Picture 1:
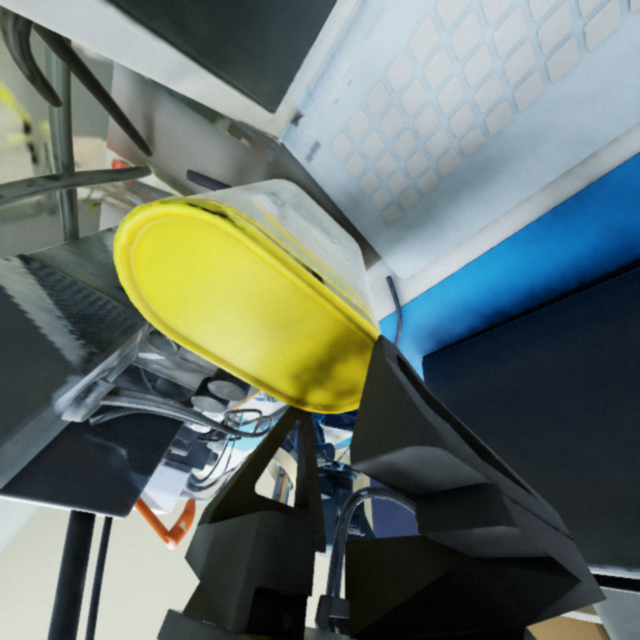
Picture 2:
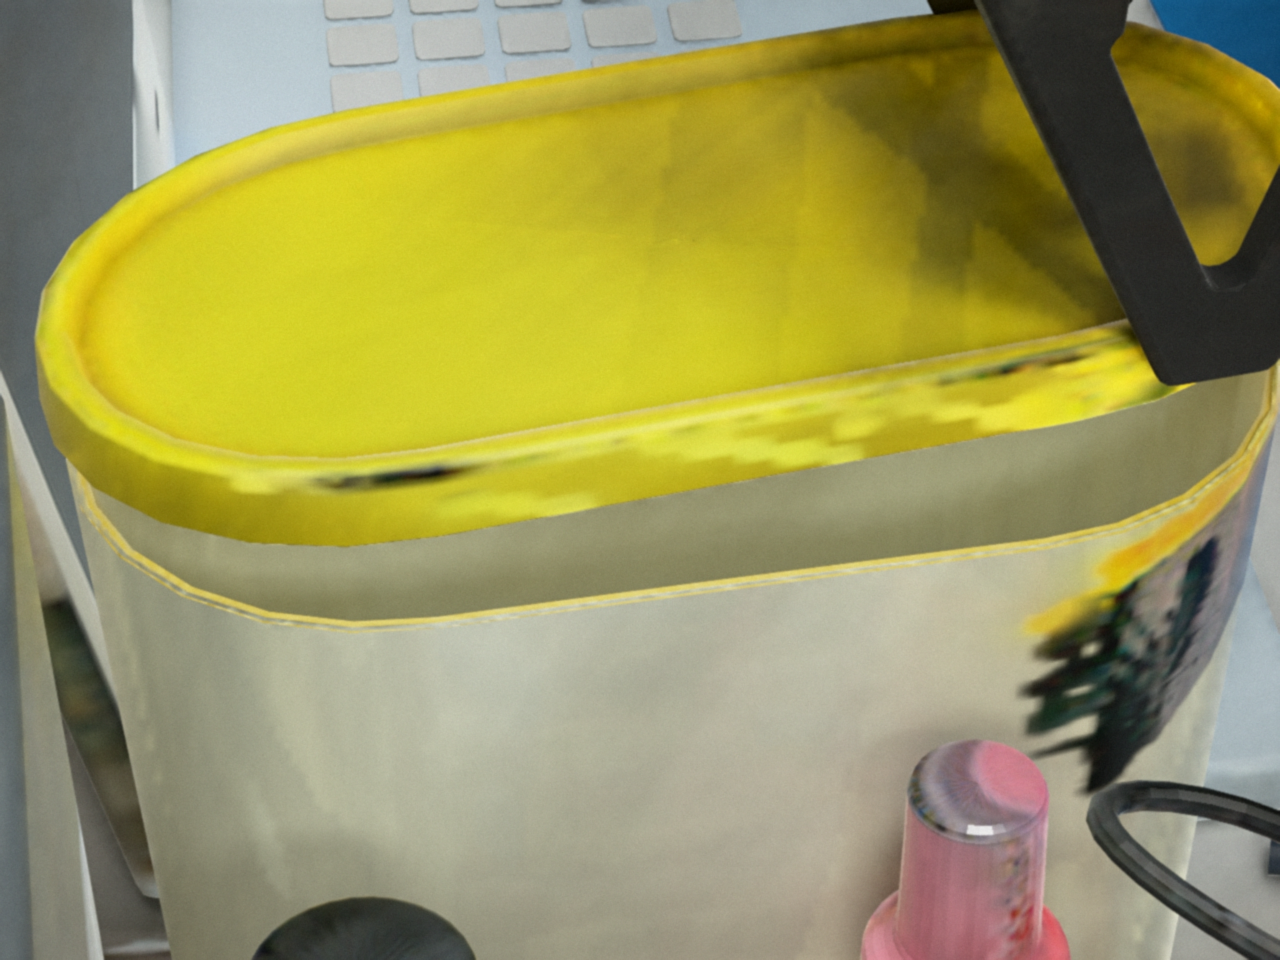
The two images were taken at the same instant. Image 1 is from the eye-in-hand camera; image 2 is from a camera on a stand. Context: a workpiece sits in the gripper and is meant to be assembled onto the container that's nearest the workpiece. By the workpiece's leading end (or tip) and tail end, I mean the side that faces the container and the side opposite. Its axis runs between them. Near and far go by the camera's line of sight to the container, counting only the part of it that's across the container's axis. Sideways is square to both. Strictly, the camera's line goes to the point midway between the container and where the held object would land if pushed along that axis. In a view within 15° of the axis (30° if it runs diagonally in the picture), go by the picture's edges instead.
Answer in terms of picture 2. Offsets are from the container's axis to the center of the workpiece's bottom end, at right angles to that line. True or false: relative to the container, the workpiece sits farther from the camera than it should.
False
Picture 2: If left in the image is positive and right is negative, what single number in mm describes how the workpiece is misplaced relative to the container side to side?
-0.9 mm
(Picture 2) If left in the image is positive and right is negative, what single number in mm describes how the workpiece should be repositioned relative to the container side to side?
+0.9 mm
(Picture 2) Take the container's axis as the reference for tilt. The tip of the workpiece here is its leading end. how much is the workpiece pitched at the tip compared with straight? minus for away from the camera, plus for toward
+4°
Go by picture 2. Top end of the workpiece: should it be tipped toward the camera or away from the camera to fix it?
toward
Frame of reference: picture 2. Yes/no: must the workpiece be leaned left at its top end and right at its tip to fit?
no
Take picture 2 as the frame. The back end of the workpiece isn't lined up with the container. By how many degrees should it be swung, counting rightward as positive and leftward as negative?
+4°
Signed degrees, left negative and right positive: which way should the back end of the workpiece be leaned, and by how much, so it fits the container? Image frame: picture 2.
+4°
